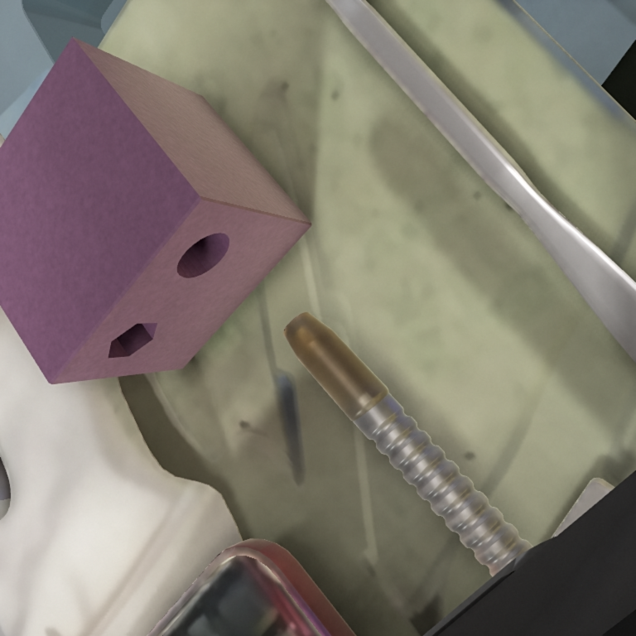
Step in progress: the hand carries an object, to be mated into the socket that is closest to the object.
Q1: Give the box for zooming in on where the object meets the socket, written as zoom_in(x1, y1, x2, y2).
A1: zoom_in(60, 130, 430, 500)
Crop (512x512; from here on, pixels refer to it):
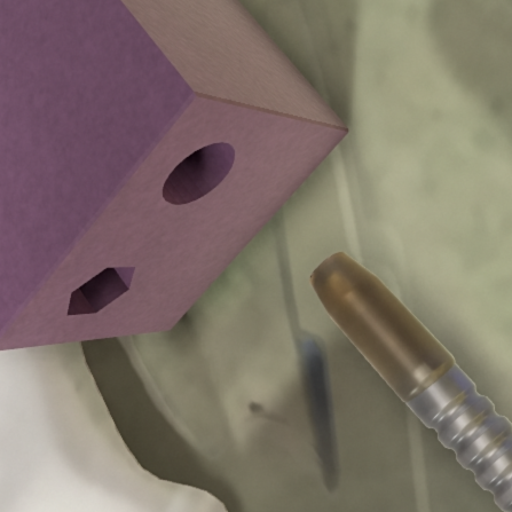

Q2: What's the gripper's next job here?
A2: Swing the object's tail end 4° left, pivoting on its leading end. Shift the object 5.6 mm left and 2.6 mm farther from the camera. Then slide it straight in.
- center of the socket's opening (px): [199, 174]
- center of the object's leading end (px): [325, 265]
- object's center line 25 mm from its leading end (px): [459, 413]
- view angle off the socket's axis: 62°
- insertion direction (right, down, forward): [-0.60, -0.74, 0.30]
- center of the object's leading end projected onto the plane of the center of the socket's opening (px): [226, 142]
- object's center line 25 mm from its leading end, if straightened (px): [449, 421]
